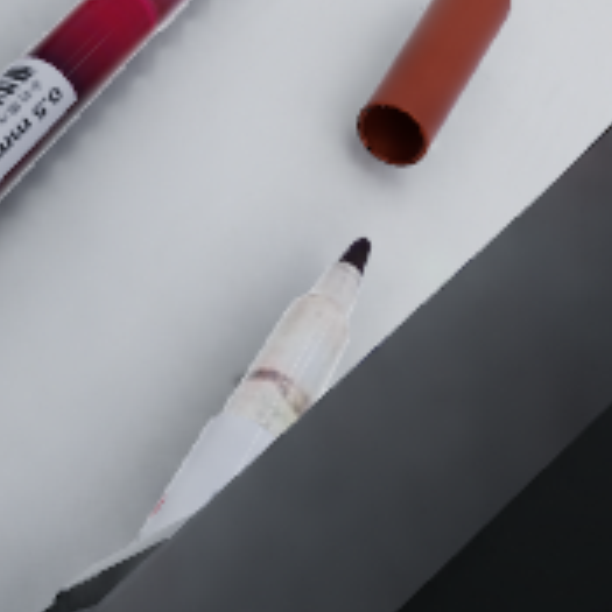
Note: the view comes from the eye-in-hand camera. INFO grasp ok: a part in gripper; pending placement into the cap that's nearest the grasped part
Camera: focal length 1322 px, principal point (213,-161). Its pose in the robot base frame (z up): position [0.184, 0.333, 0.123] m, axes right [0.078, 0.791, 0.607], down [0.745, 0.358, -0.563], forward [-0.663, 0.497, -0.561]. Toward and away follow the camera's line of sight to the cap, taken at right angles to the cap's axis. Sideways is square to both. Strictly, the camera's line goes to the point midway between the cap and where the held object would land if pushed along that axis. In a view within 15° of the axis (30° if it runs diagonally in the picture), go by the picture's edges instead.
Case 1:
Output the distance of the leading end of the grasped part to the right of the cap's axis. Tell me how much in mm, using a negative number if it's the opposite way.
4.3
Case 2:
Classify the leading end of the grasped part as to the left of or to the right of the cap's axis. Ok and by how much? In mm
right, 4.3 mm
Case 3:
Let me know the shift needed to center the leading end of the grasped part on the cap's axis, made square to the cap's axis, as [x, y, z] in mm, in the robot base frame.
[-2.8, -3.4, -0.5]
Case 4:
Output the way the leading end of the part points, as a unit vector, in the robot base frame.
[-0.78, 0.62, 0.03]
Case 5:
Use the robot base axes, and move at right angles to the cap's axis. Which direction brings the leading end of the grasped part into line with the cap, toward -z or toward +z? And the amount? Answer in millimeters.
-z, 0.5 mm
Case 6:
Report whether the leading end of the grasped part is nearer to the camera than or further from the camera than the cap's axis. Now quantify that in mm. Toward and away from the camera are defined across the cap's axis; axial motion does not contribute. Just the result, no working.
further, 1.1 mm
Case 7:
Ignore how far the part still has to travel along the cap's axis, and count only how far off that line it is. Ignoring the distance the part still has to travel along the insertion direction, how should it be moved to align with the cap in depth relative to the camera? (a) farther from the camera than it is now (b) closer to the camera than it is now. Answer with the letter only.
b
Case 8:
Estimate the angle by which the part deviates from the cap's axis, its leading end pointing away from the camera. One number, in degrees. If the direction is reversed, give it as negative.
0
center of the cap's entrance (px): (391,135)
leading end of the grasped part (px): (365,240)
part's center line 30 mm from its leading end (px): (271,406)
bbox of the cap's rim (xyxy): [361, 107, 422, 163]
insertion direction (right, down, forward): [0.45, -0.37, 0.81]
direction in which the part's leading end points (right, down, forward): [0.45, -0.38, 0.81]
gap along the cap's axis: 19.3 mm
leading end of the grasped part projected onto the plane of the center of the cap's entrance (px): (414,156)
